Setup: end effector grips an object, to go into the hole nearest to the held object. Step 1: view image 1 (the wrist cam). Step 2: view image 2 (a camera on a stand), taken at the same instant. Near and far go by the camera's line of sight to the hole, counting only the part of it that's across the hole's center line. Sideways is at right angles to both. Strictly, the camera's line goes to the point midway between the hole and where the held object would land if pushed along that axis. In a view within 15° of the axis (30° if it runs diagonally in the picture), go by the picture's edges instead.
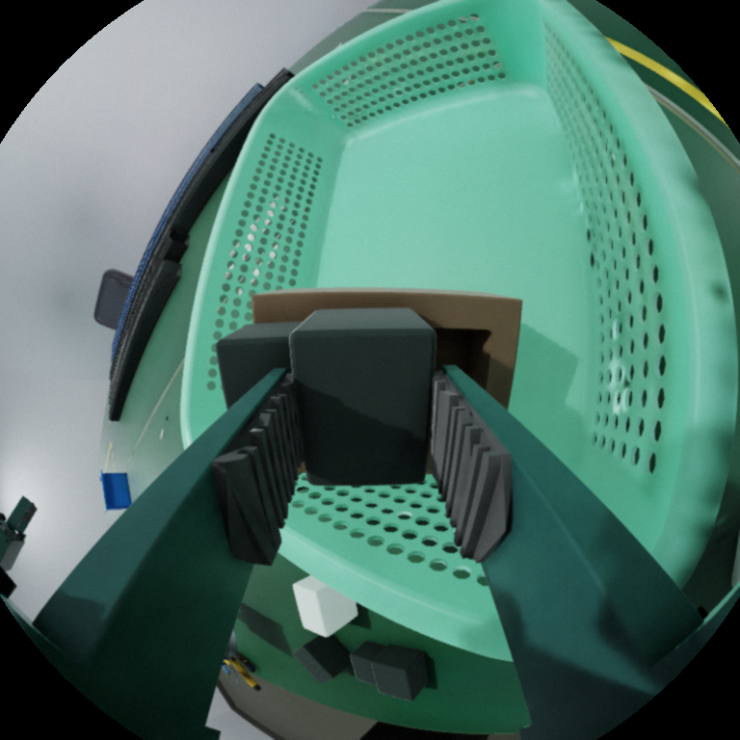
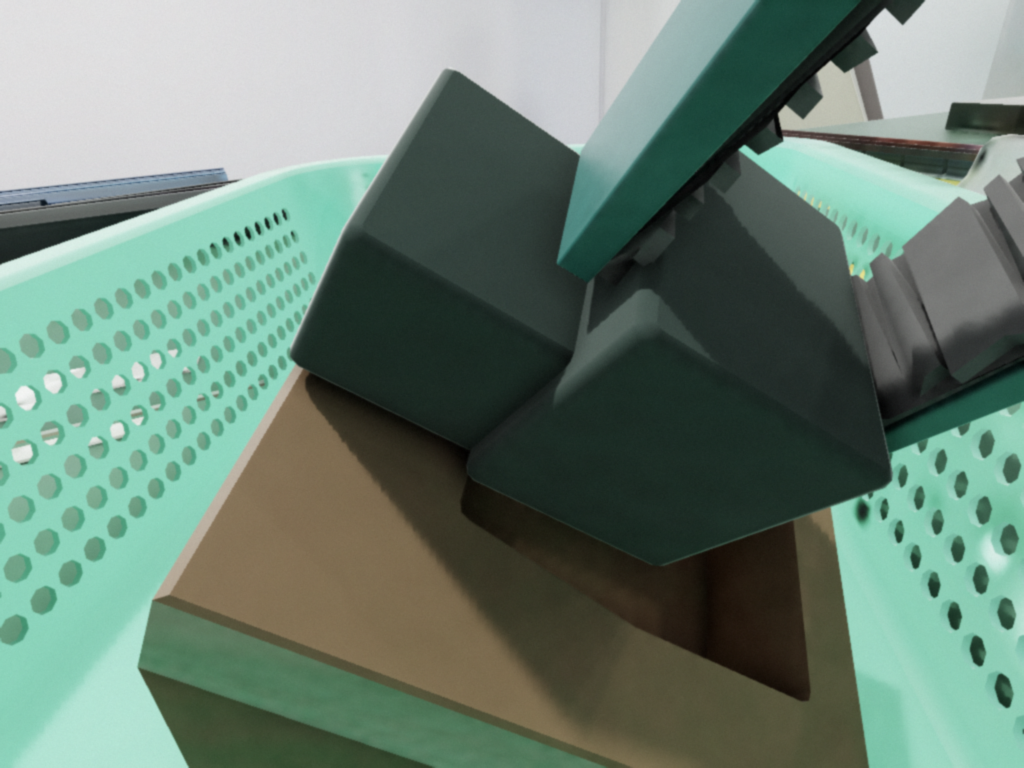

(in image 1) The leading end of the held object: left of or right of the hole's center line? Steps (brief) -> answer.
Leading end at (328, 370), hole at (407, 389)
Gap along the axis ≈ 1.3 mm
Pushed straight in, it lands at (329, 369)
Its miss has a component of 79.9 px left
Scale that way ≈ 2.65 px/mm
Offset = 79.9 / 2.65 = 30.2 mm
So: Left
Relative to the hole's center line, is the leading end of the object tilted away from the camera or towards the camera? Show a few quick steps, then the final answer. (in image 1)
Leading end at (328, 370)
30 mm back along its center line: (316, 406)
If it were straight, that would be at (313, 403)
The difference has a component of 2.7 px away from the camera
At about 3.25 px/mm, that's 2.7 / 3.25 = 0.8 mm
Its tail end leans asin(0.8 / 30) = 2° that way, so its leading end points towards the camera
So: Towards
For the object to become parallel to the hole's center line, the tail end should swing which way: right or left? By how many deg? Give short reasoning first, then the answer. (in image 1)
Leading end at (328, 370)
30 mm back along its center line: (316, 406)
If it were straight, that would be at (313, 403)
The difference has a component of 2.3 px right
At about 3.51 px/mm, that's 2.3 / 3.51 = 0.7 mm
Its tail end leans asin(0.7 / 30) = 1° that way, so its leading end points left
So: Left, 1 degree
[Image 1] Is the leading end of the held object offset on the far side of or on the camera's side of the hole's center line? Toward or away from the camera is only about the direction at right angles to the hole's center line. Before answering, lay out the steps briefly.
Image 1: leading end at (328, 370), hole at (407, 389)
Image 2: leading end at (517, 365), hole at (656, 487)
Let g be the gap along the axis, d the offset away from image 1's camera, and s the offset to the right in image 1
s ≈ -30.2 mm
In image 1 it looks -15.0 mm out along the axis: 0.38 g + 0.87 d + 0.31 s = -15.0
In image 2 it looks -9.0 mm out along the axis: 0.75 g - 0.49 d + 0.45 s = -9.0
Solving: g = 1.5 mm, d = -7.1 mm
So: Camera's side
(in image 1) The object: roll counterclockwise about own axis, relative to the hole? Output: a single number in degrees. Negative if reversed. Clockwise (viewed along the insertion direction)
1
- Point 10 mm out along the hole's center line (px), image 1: (410, 399)
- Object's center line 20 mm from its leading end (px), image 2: (591, 294)
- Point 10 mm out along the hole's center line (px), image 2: (699, 463)
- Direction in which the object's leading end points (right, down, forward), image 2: [-0.50, 0.46, 0.74]
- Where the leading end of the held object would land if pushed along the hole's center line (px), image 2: (513, 369)
